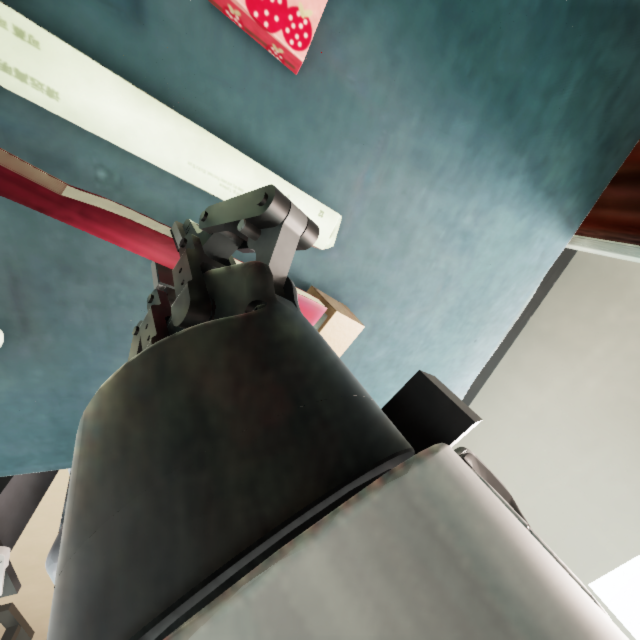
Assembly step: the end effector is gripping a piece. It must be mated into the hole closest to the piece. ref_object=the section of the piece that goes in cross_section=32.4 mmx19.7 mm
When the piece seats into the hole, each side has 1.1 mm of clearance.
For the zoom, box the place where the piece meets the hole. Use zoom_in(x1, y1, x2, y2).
zoom_in(280, 260, 380, 360)
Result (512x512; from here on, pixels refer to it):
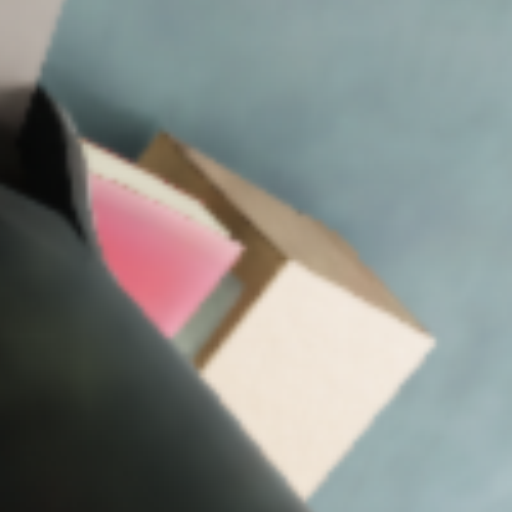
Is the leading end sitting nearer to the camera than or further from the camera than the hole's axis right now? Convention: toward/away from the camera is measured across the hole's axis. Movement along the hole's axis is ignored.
Nearer
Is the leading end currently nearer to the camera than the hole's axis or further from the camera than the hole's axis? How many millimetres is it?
Nearer, 8 mm
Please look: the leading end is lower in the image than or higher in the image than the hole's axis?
Higher
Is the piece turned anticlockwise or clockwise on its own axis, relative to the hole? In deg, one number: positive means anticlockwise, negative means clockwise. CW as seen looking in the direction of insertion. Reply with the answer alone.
-1
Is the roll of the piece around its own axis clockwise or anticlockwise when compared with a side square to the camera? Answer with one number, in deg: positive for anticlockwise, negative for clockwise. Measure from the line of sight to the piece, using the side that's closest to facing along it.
-19
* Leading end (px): (175, 281)
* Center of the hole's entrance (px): (162, 328)
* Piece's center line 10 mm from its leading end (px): (145, 267)
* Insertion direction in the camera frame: [0.64, 0.30, 0.70]
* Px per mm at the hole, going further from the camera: 3.0
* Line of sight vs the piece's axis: 43 deg
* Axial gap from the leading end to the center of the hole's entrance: 10 mm
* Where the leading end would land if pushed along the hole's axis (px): (204, 295)
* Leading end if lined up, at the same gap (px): (132, 315)
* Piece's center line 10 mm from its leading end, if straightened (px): (144, 266)
